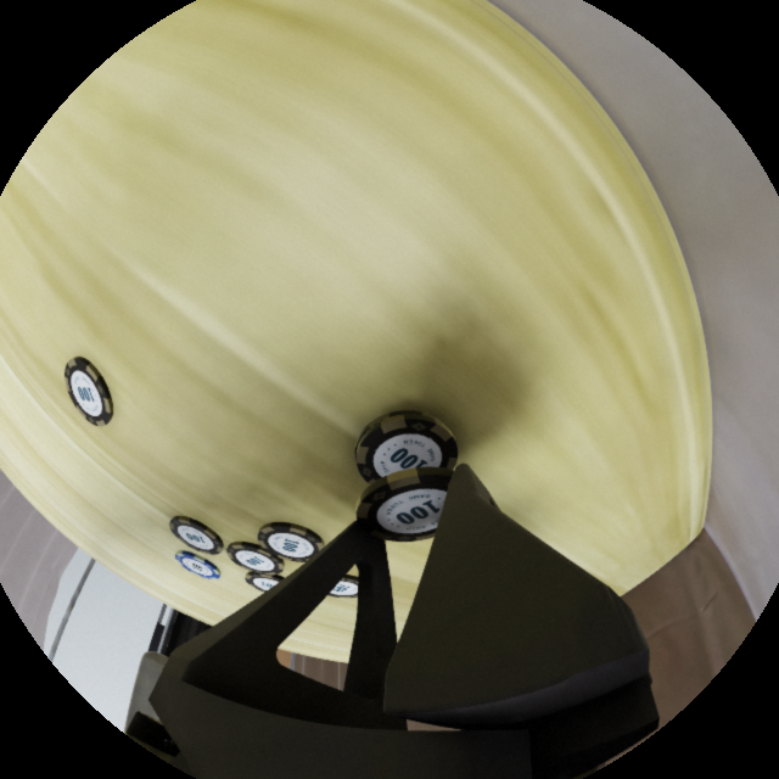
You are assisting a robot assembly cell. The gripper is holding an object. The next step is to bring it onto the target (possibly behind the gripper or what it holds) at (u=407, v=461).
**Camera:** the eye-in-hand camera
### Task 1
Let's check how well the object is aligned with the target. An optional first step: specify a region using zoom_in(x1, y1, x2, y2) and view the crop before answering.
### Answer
zoom_in(300, 370, 520, 590)
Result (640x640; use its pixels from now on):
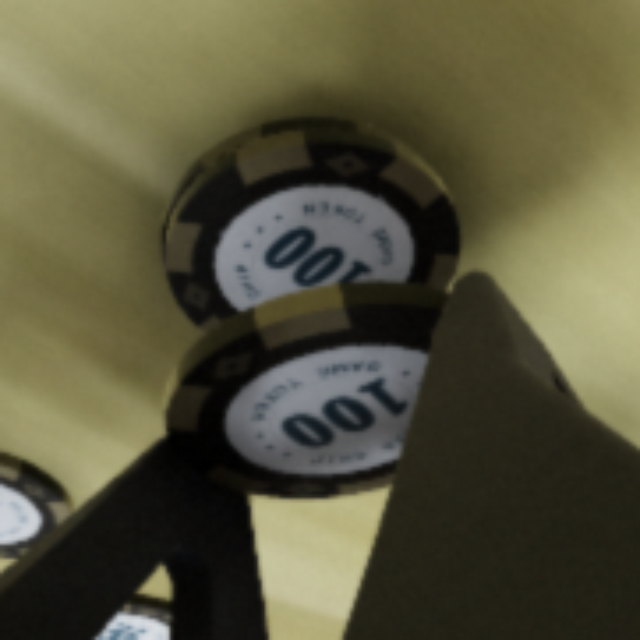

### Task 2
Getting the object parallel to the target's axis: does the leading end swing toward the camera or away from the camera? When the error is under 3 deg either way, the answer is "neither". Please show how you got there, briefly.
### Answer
Leading end at (339, 394)
10 mm back along its center line: (352, 467)
If it were straight, that would be at (348, 464)
The difference has a component of 4.0 px away from the camera
At about 4.94 px/mm, that's 4.0 / 4.94 = 0.8 mm
Its tail end leans asin(0.8 / 10) = 5° that way, so its leading end points toward the camera
So: Away

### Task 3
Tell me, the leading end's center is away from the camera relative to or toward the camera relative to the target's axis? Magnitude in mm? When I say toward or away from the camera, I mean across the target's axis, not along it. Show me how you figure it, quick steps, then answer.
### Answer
Leading end at (339, 394), target at (314, 265)
Gap along the axis ≈ 22.4 mm
Pushed straight on, it lands at (321, 266)
Its miss has a component of 2.4 px away from the camera
Scale that way ≈ 5.38 px/mm
Offset = 2.4 / 5.38 = 0.4 mm
So: Away, 0.4 mm

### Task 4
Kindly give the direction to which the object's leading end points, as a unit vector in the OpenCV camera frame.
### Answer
[-0.09, -0.54, 0.83]

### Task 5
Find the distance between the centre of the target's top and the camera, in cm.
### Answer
11.8 cm

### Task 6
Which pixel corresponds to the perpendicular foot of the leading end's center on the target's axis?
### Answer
(331, 393)
